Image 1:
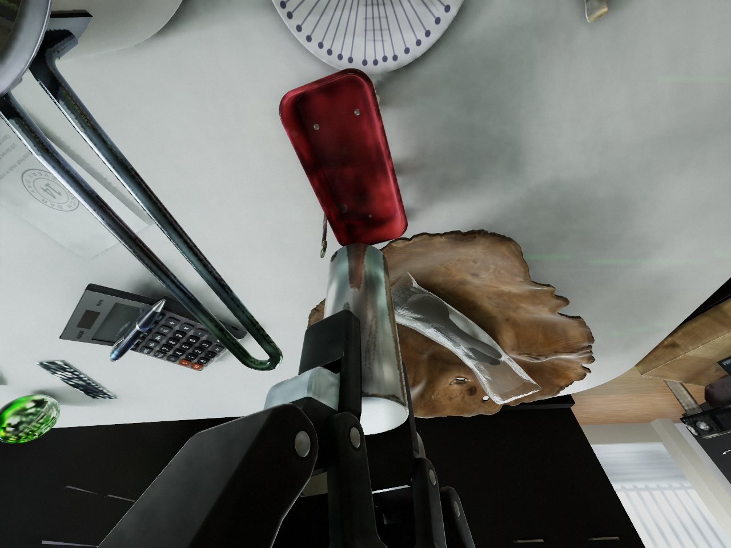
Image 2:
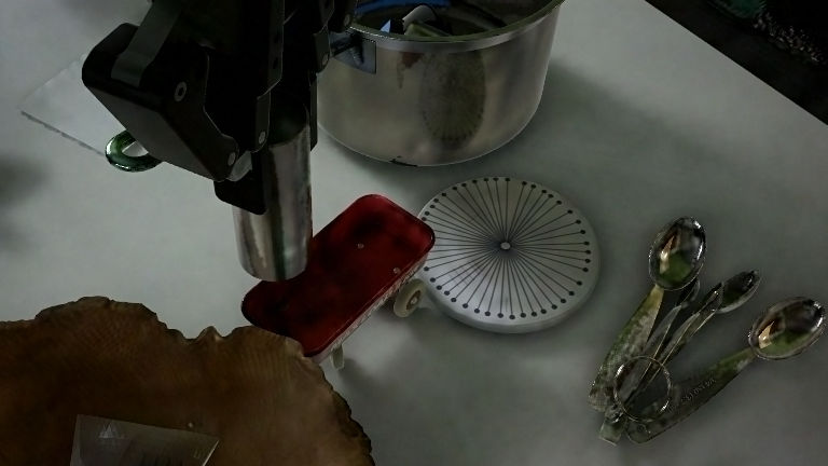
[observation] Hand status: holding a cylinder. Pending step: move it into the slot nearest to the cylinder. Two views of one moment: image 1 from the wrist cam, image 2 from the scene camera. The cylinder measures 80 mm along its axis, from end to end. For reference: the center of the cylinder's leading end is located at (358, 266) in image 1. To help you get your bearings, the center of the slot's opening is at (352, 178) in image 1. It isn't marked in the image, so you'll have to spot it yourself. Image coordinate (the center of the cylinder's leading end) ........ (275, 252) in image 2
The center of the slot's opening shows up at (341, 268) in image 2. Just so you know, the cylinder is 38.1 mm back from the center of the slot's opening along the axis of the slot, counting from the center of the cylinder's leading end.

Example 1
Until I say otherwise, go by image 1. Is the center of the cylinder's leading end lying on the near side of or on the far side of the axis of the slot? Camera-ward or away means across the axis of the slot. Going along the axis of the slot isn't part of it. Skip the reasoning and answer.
far side
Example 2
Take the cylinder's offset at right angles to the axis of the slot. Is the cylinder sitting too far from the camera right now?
Yes
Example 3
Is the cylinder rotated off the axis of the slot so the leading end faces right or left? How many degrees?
left, 1°
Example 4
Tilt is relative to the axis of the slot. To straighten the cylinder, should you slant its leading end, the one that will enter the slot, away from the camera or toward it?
toward
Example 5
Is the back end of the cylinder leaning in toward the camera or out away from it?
toward
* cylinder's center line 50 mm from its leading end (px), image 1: (360, 342)
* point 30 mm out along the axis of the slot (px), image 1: (351, 205)
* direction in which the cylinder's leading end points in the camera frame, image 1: [-0.03, -0.66, 0.75]
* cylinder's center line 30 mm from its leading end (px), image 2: (272, 206)
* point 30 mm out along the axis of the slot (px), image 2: (339, 229)
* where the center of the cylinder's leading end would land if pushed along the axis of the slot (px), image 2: (281, 302)
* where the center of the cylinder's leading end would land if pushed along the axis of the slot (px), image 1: (358, 228)
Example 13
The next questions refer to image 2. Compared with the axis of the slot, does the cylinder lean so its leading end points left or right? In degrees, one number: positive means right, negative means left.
-2
